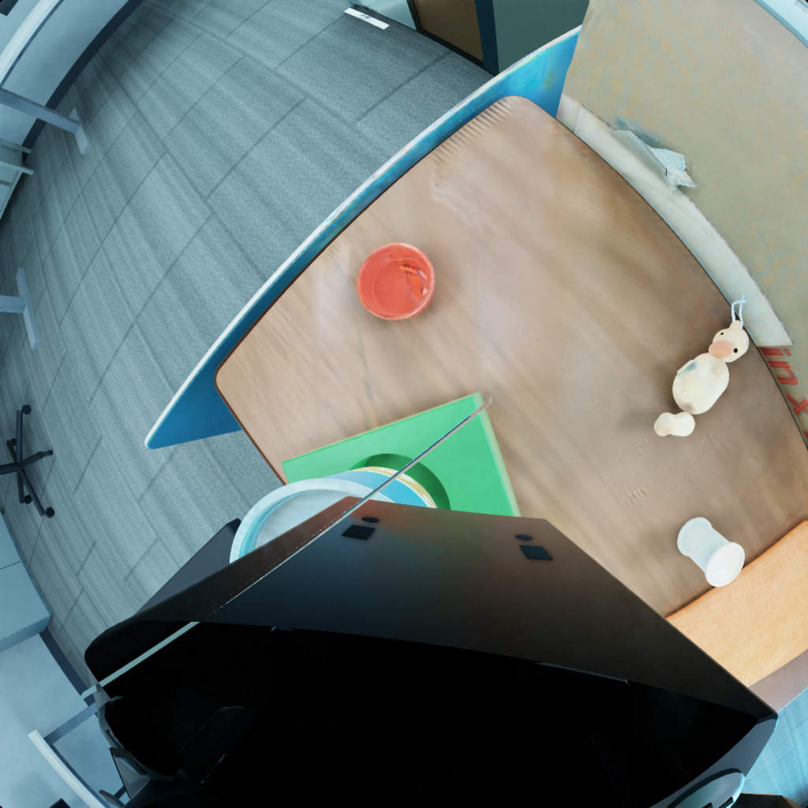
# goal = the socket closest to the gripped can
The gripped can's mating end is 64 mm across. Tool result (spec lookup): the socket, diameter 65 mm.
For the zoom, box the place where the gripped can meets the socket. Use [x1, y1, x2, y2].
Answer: [300, 420, 530, 650]
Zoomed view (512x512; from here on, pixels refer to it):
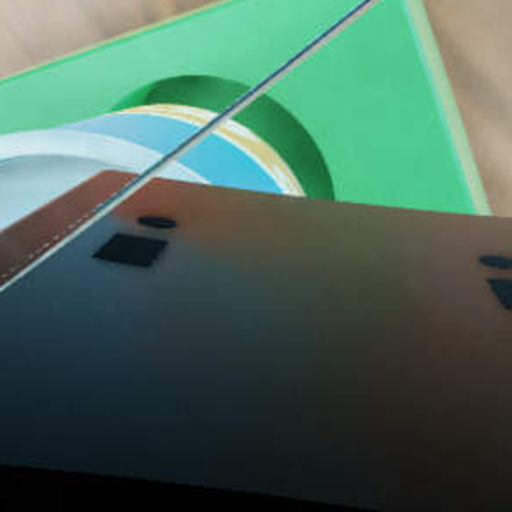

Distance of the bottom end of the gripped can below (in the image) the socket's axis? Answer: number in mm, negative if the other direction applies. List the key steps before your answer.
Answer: Leading end at (167, 251), socket at (202, 205)
Gap along the axis ≈ 27.9 mm
Pushed straight in, it lands at (202, 208)
Its miss has a component of 3.8 px toward the bottom of the picture
Scale that way ≈ 3.81 px/mm
Offset = 3.8 / 3.81 = 1.0 mm
Answer: 1.0

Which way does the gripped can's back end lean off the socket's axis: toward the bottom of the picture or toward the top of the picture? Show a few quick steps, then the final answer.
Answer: Leading end at (167, 251)
10 mm back along its center line: (159, 262)
If it were straight, that would be at (152, 269)
The difference has a component of 7.8 px toward the top of the picture
At about 4.41 px/mm, that's 7.8 / 4.41 = 1.8 mm
Its back end leans asin(1.8 / 10) = 10° that way, so its leading end points toward the bottom of the picture
Answer: up
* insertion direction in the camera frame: [0.24, -0.07, 0.97]
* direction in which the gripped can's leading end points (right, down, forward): [0.10, 0.10, 0.99]
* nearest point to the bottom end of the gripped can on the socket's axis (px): (167, 247)
